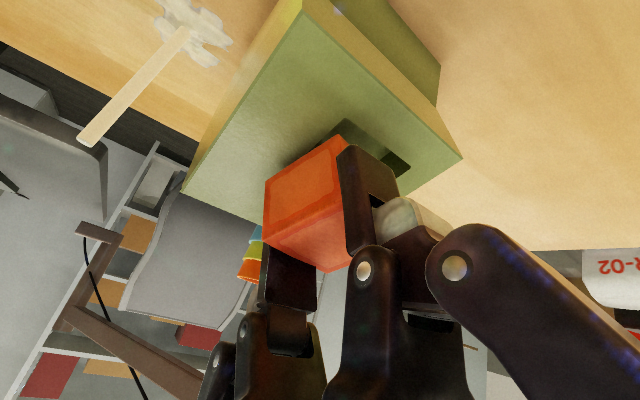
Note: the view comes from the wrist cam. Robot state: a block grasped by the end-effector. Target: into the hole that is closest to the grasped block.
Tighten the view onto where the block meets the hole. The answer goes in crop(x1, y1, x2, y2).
crop(170, 0, 500, 330)
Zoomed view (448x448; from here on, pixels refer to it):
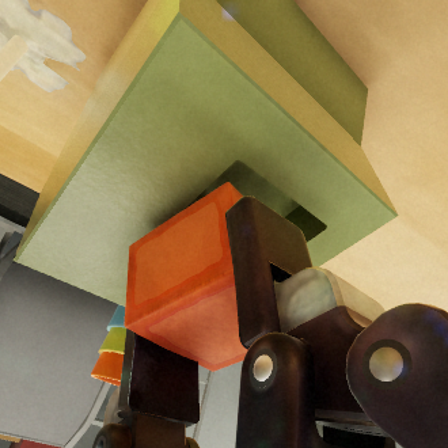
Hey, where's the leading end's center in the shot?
x=215, y=248
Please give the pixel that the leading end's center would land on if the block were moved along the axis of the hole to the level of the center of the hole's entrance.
x=215, y=235
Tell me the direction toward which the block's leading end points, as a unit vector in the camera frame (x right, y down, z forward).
[-0.05, -0.78, 0.62]
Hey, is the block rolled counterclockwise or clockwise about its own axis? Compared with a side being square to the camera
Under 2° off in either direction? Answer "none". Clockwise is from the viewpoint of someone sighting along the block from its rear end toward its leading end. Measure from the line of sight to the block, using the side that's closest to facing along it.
Counterclockwise
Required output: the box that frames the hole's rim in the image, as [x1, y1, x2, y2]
[151, 156, 329, 288]
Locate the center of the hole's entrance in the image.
x=239, y=234
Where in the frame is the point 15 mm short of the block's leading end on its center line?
x=219, y=287
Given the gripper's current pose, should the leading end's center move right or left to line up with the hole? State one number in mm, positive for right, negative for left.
7.6
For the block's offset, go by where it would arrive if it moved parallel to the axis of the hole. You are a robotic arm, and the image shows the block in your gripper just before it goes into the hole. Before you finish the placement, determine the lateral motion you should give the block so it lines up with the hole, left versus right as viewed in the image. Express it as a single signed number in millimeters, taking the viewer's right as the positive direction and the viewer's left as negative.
+7.6 mm
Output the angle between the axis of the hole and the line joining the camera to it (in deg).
44
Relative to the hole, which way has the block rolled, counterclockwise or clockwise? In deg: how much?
10° clockwise
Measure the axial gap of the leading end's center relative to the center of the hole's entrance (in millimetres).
5.4
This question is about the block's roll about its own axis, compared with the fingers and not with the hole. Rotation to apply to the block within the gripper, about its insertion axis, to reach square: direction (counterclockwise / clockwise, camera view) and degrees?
counterclockwise, 11°
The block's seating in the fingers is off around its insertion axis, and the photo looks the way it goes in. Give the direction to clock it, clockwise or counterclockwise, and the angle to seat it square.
counterclockwise, 11°
